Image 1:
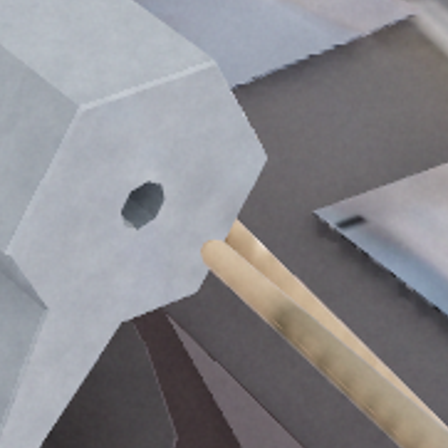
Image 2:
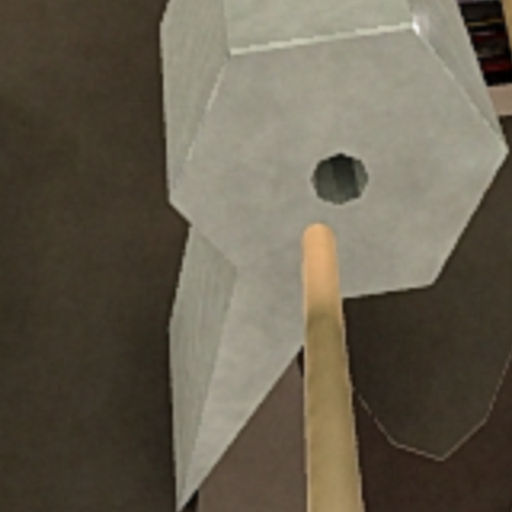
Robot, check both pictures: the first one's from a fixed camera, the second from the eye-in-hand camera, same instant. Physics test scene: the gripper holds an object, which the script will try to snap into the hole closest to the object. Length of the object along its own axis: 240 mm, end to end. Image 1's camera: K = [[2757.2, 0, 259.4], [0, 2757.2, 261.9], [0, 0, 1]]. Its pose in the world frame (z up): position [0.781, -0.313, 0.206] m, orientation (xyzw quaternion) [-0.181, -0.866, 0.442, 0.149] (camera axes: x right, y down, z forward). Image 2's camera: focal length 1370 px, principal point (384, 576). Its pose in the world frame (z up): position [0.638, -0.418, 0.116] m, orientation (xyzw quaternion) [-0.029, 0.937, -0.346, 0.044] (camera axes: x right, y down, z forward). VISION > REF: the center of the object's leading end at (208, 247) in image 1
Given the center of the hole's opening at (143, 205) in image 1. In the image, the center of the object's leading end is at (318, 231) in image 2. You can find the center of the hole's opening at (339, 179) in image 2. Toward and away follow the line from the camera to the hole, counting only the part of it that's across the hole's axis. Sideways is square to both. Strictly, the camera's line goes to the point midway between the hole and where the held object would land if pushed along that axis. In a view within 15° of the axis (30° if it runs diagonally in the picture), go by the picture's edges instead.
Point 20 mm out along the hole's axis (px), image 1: (251, 292)
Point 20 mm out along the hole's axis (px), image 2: (361, 291)
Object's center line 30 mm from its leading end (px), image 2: (331, 439)
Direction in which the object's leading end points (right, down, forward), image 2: [-0.07, -0.75, 0.66]
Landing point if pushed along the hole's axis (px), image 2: (303, 143)
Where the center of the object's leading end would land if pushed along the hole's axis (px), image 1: (121, 178)
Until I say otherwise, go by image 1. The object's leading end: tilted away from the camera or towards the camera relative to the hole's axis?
Away
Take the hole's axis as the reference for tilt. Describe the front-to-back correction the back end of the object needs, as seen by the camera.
Leaning away from the camera
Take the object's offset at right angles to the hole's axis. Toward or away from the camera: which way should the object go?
Away from the camera
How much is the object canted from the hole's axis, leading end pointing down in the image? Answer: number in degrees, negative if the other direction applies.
-2
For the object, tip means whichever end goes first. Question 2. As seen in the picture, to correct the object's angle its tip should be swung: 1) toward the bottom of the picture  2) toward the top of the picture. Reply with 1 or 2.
1
